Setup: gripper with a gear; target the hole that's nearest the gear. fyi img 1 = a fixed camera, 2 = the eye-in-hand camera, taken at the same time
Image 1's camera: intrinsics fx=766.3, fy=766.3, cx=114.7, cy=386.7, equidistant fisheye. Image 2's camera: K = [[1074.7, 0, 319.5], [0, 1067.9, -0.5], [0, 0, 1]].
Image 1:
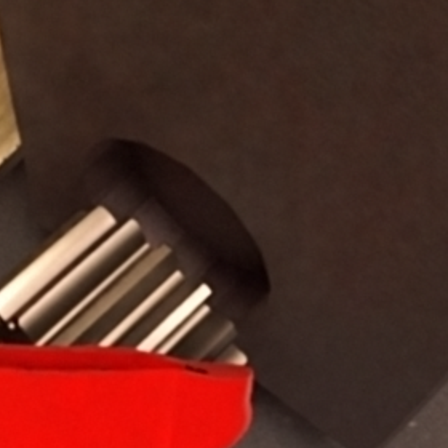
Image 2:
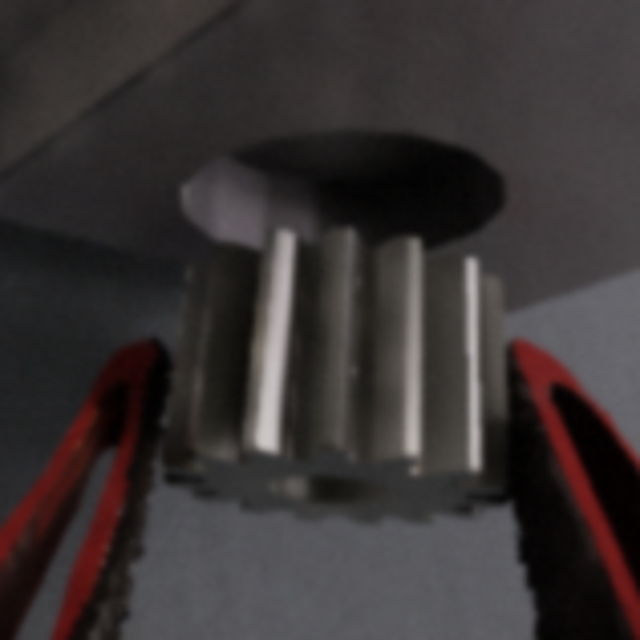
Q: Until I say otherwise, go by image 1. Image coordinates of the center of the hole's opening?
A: (172, 233)

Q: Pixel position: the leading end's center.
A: (159, 297)

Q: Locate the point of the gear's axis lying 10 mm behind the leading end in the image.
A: (120, 334)

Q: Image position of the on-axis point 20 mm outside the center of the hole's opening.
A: (99, 308)

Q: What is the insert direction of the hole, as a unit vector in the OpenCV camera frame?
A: [0.65, -0.71, 0.26]

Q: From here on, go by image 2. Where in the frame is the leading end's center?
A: (345, 289)

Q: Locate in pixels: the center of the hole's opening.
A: (344, 204)

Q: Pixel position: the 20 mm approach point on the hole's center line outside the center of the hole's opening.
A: (348, 354)

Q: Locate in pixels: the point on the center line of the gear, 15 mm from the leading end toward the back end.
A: (338, 404)

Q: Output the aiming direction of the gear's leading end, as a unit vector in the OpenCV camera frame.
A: [0.06, -0.81, 0.58]

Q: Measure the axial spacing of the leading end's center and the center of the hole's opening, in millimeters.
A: 9.3

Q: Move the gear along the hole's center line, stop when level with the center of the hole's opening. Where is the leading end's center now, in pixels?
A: (343, 225)

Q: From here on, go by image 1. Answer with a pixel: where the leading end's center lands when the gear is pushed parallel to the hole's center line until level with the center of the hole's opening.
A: (190, 264)

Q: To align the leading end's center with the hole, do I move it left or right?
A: Left

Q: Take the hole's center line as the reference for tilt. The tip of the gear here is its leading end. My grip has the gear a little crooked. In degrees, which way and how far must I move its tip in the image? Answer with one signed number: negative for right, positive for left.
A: 4°

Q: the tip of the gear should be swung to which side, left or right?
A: left

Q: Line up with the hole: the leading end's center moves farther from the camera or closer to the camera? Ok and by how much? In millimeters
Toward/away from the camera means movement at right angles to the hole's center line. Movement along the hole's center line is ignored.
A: 3.8 mm closer

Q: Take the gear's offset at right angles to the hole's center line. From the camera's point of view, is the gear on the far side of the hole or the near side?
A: The far side

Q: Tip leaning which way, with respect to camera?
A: Toward the camera.

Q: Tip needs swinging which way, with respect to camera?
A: Away from the camera.
